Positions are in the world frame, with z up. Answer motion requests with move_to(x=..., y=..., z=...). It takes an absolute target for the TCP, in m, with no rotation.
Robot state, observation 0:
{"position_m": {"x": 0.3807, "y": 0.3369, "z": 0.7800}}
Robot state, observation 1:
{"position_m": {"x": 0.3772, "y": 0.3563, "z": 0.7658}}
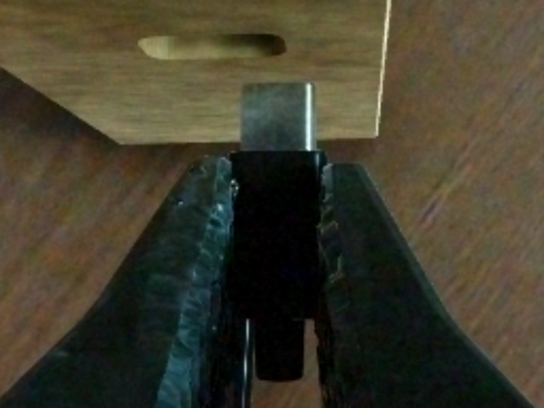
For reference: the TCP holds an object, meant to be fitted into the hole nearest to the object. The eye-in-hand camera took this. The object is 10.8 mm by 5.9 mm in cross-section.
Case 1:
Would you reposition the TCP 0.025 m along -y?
move_to(x=0.3772, y=0.3313, z=0.7658)

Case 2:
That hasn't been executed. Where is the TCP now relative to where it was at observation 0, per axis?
{"x": -0.0035, "y": 0.0194, "z": -0.0142}
